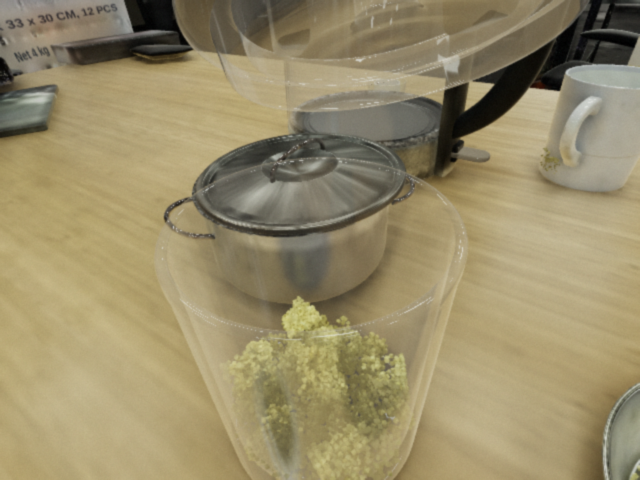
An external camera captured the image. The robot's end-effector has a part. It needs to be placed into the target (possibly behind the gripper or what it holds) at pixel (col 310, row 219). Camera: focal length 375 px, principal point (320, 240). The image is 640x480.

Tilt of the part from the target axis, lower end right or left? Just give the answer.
right
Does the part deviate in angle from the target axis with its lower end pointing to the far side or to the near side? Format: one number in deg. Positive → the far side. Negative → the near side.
-31
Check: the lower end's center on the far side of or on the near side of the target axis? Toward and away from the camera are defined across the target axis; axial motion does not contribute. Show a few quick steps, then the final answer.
Lower end at (393, 67), target at (310, 219)
Gap along the axis ≈ 39.2 mm
Pushed straight in, it lands at (383, 211)
Its miss has a component of 7.3 px to the far side
Scale that way ≈ 1.89 px/mm
Offset = 7.3 / 1.89 = 3.9 mm
=> far side
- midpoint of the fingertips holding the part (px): (387, 42)
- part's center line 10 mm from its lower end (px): (387, 22)
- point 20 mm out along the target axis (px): (305, 154)
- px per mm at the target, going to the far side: 1.9
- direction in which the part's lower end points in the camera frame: [0.15, 0.98, 0.10]
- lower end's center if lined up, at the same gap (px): (300, 74)
